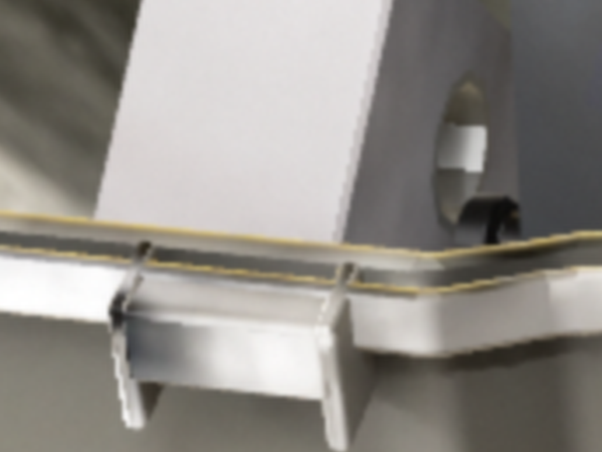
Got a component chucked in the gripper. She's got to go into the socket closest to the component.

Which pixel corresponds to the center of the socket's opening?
(461, 152)
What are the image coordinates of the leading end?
(472, 236)
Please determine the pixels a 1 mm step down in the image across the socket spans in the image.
12.6
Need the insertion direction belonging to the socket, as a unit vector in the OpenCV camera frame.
[-0.92, -0.11, 0.37]
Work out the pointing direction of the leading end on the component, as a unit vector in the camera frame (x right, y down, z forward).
[-0.88, -0.12, 0.46]
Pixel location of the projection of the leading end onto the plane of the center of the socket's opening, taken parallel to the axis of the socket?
(458, 234)
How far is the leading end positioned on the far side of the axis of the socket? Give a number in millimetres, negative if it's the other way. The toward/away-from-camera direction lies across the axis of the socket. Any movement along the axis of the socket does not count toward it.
1.6
